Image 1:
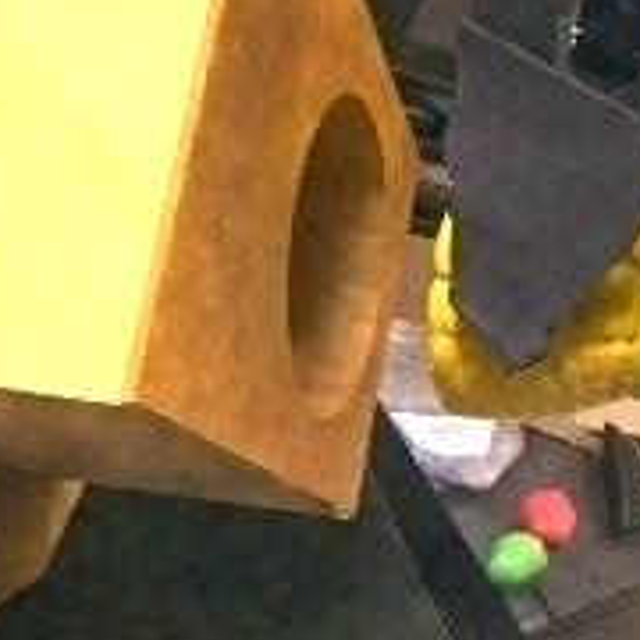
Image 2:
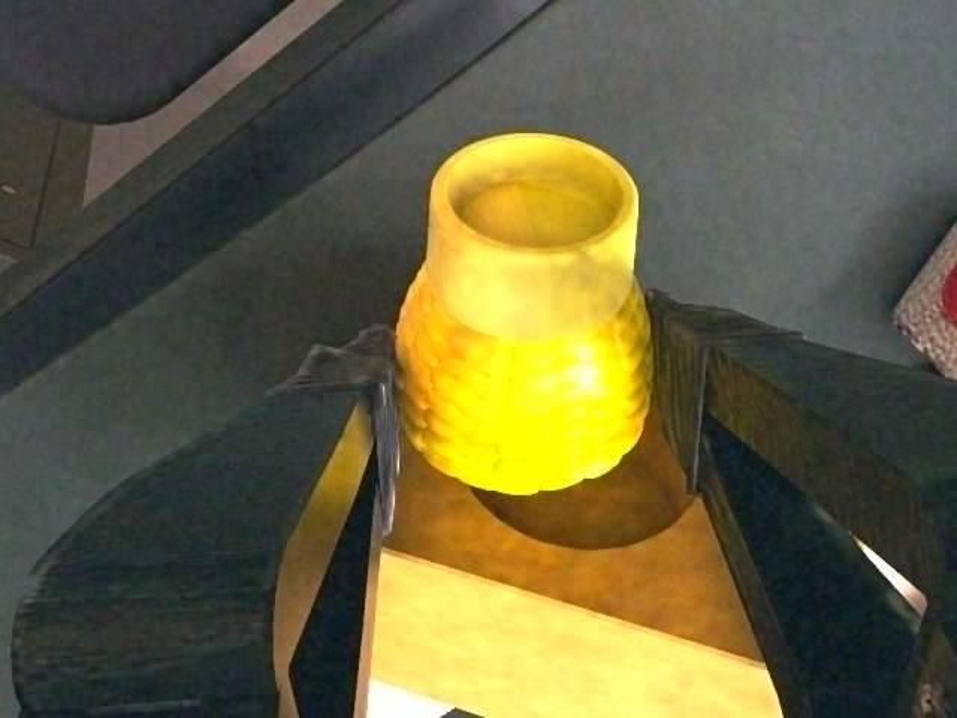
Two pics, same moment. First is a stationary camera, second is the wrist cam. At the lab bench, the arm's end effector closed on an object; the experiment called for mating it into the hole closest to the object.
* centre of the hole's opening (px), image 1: (344, 261)
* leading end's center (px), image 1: (455, 274)
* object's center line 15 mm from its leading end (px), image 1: (564, 290)
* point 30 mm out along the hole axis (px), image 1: (580, 298)
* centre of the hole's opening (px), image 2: (580, 444)
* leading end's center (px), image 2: (519, 397)
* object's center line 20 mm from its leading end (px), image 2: (526, 301)
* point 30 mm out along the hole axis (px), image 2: (601, 309)
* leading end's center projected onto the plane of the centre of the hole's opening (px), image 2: (515, 447)
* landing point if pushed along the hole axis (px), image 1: (367, 260)

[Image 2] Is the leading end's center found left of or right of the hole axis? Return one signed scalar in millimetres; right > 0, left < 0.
-10.3

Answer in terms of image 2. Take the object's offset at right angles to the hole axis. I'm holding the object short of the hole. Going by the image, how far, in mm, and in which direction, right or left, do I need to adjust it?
10.3 mm, right

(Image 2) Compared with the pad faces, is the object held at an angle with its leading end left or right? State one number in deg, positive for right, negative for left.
-2.9

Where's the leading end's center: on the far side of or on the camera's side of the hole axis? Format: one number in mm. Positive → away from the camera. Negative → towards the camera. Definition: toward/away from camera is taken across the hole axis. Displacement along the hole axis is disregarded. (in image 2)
-2.2

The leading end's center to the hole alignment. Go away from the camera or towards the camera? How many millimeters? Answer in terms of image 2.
2.2 mm away

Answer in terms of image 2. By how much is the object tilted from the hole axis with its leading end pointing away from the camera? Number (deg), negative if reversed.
0.6

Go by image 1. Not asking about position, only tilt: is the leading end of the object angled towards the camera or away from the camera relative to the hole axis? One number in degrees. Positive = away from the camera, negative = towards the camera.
-0.4
